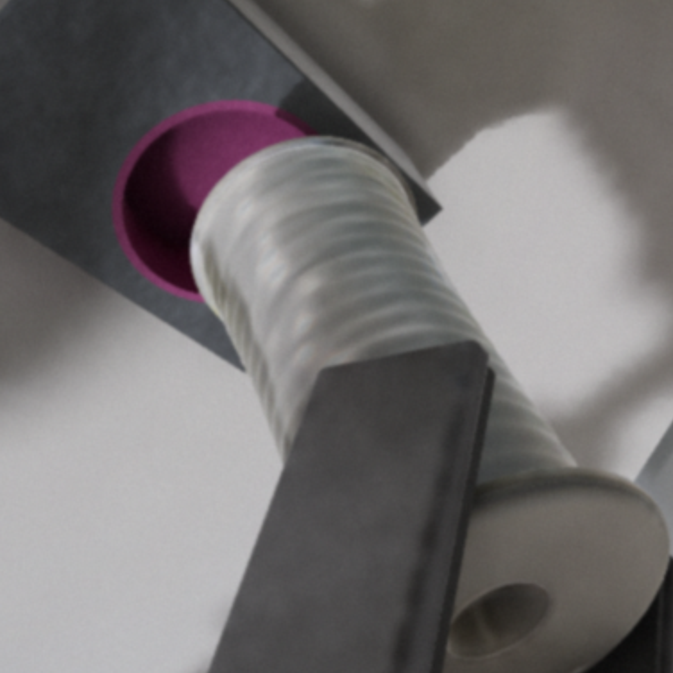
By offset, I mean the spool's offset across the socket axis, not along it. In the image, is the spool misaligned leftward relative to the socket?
No
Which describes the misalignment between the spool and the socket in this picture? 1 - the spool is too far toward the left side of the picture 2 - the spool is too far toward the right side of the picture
2
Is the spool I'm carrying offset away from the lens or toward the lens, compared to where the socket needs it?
It's offset toward the lens.
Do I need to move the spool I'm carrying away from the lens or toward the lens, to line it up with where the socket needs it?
I need to move it away from the lens.
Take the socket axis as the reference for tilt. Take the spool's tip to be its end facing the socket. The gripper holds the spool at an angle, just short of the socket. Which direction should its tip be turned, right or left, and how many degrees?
Right, 3 degrees
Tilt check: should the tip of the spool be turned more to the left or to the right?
right
